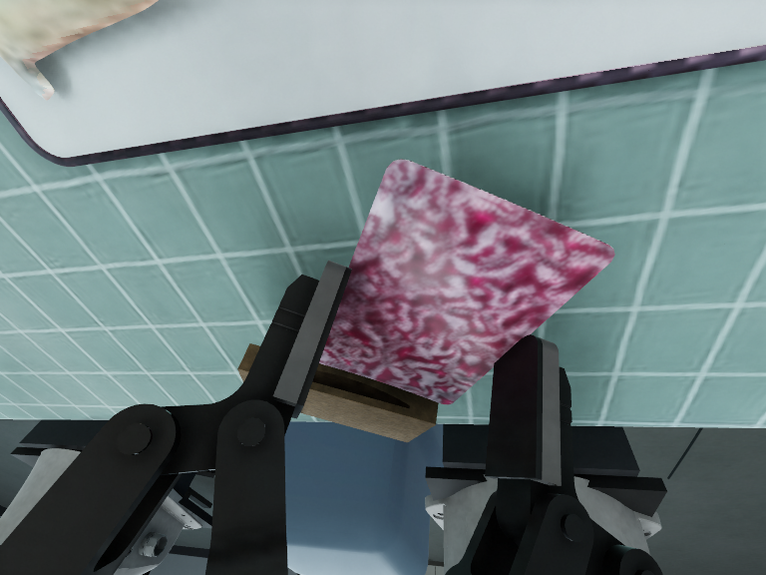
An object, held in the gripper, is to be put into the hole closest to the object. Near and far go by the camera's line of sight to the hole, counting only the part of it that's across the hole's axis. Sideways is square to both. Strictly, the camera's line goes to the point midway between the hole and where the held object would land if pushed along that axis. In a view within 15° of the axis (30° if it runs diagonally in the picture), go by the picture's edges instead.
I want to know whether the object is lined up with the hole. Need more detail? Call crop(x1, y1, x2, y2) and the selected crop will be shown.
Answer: crop(260, 120, 610, 470)
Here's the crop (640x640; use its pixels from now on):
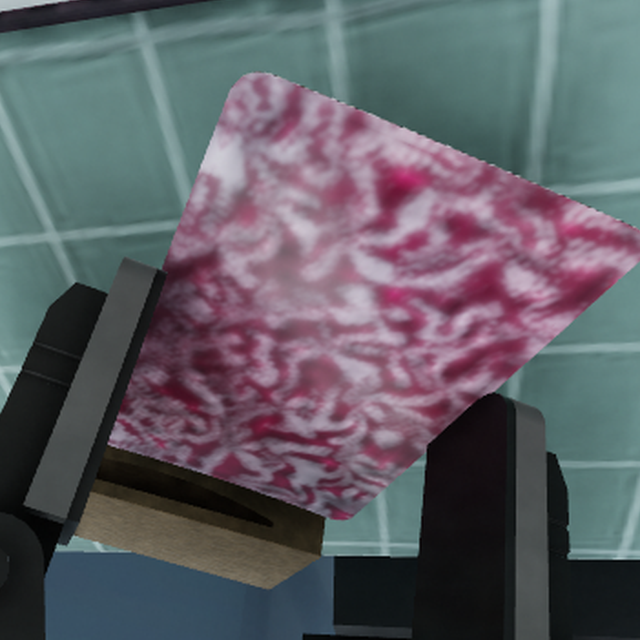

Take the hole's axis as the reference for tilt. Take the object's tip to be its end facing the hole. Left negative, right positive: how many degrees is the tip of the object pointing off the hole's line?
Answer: -3.5°

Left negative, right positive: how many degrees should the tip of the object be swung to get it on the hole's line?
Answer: 3.5°

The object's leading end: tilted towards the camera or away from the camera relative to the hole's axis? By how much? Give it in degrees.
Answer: Towards, 12.4 degrees

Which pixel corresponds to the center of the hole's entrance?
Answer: (148, 480)

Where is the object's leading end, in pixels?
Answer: (223, 481)

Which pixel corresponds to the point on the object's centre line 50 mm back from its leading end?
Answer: (328, 337)

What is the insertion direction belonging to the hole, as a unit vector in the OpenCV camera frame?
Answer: [-0.20, 0.53, 0.83]

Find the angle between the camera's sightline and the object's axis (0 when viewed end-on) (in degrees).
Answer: 33.2 degrees

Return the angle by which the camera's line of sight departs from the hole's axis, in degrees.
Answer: 17.7 degrees

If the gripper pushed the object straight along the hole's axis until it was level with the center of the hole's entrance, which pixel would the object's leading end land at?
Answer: (210, 500)

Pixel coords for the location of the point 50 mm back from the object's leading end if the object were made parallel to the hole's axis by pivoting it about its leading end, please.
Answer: (290, 379)

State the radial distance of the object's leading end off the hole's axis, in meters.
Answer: 0.0152 m
